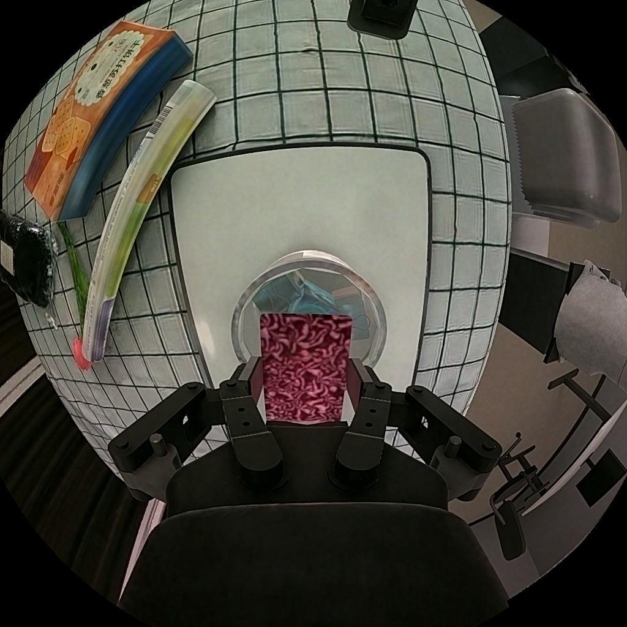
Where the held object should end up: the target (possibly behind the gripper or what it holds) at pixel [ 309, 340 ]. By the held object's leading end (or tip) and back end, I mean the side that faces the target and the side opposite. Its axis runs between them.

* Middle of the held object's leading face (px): [303, 374]
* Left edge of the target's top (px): [231, 341]
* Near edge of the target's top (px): [307, 259]
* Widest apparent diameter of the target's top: 155 px
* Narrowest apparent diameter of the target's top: 139 px
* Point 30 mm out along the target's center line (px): [311, 367]
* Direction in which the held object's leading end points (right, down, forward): [-0.04, -0.30, 0.95]
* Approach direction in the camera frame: [-0.04, -0.38, 0.92]
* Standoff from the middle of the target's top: 4 mm
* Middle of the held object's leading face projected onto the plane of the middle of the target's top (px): [303, 371]
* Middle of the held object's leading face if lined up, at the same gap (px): [309, 343]
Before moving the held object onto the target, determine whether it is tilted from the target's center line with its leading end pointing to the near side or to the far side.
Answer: Far side
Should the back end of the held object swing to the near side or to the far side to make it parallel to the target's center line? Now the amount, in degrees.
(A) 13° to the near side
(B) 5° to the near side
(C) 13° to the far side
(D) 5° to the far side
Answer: D
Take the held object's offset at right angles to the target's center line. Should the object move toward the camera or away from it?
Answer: toward
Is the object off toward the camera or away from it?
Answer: away
